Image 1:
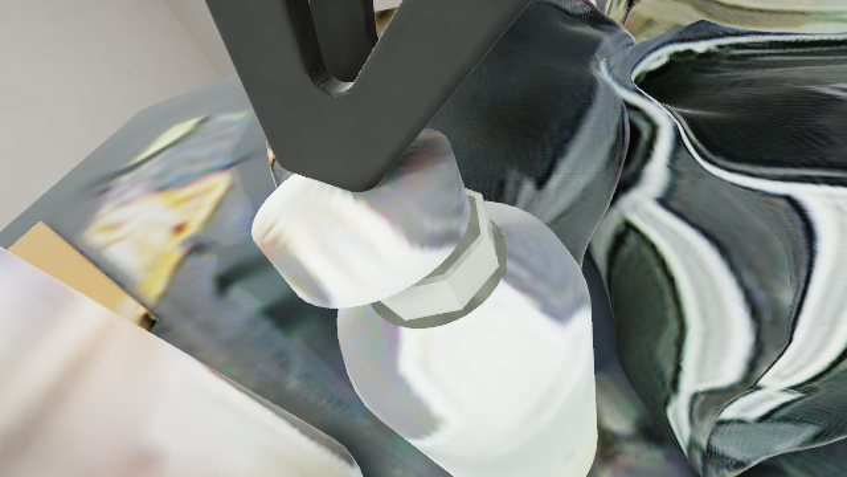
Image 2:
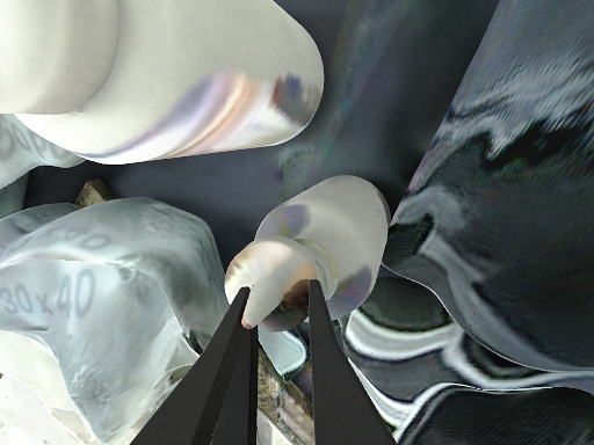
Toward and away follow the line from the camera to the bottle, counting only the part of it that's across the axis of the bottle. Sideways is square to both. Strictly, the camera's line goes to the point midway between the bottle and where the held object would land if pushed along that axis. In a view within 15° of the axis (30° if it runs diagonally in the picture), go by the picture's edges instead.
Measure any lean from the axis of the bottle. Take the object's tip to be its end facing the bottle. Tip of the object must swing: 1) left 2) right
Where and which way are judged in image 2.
2
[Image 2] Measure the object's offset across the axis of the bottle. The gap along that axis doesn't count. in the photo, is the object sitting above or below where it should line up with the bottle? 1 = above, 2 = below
1
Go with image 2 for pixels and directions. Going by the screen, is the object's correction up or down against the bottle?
The correction is down on the screen.
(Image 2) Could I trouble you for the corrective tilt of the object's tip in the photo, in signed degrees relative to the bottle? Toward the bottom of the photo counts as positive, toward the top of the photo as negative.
-2°
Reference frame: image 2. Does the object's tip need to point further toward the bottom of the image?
No
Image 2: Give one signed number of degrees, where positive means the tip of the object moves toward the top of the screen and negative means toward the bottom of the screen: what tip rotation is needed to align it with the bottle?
2
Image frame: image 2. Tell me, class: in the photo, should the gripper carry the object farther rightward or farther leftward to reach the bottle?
It should carry it farther rightward.
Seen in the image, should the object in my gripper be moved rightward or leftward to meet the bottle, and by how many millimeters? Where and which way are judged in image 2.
Rightward, 6.2 mm
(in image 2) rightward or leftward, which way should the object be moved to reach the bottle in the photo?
rightward
